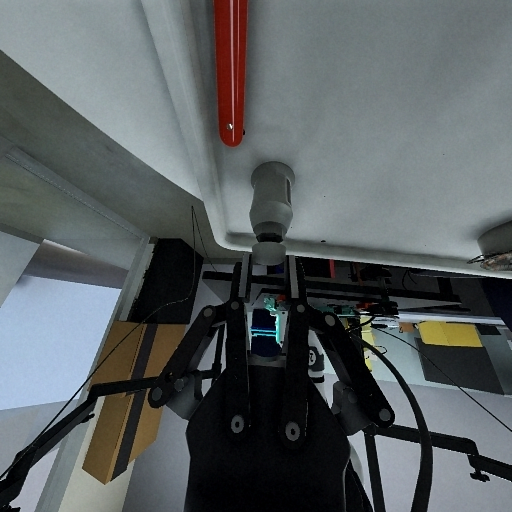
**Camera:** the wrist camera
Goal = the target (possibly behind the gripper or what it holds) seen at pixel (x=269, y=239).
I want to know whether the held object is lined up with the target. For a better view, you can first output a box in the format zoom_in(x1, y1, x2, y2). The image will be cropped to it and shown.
zoom_in(210, 190, 310, 290)
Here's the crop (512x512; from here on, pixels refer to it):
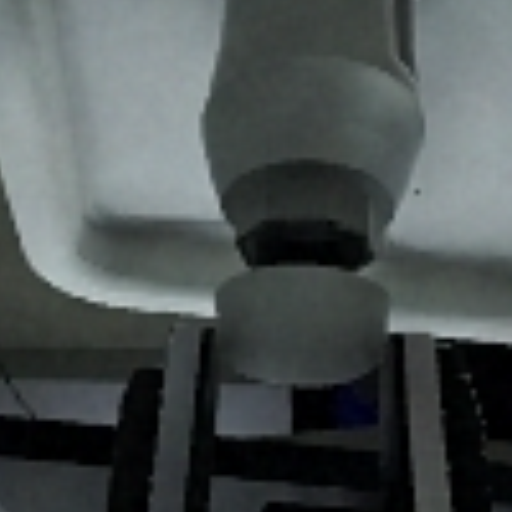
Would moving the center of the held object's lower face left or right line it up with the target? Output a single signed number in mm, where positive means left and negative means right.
-0.2
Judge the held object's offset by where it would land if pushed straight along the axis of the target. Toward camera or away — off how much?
3.2 mm away from the camera.
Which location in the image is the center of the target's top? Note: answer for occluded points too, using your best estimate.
(305, 251)
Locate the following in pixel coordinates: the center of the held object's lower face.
(301, 305)
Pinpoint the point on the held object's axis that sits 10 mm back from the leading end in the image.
(300, 361)
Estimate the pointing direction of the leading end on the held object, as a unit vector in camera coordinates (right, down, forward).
[0.06, -0.92, 0.38]
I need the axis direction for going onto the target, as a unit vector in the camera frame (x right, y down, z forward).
[0.08, -0.92, 0.38]
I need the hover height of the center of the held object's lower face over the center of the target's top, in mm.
8.5 mm
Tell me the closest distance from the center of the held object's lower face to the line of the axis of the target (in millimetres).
3.2 mm
